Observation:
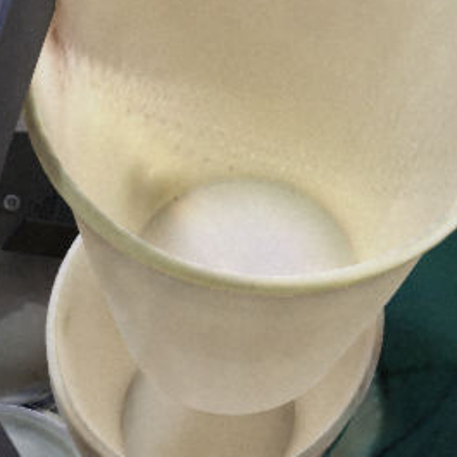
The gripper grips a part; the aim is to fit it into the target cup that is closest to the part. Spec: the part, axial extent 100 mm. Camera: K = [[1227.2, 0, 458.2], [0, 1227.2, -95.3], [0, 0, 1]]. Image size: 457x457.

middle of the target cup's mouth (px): (219, 311)
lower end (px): (239, 294)
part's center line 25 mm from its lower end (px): (247, 246)
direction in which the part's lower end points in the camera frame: [-0.20, 0.63, 0.75]
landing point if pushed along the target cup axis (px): (233, 332)
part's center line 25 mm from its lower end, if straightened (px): (246, 253)

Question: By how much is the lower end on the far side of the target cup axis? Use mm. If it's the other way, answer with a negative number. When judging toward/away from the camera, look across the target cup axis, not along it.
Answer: -4.5

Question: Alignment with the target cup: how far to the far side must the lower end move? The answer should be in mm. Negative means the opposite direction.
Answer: 4.5

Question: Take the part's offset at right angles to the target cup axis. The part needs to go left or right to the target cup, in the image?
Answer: Left

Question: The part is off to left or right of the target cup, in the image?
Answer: Right

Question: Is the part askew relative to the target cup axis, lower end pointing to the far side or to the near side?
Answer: near side
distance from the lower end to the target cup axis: 6.0 mm
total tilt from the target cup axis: 3°
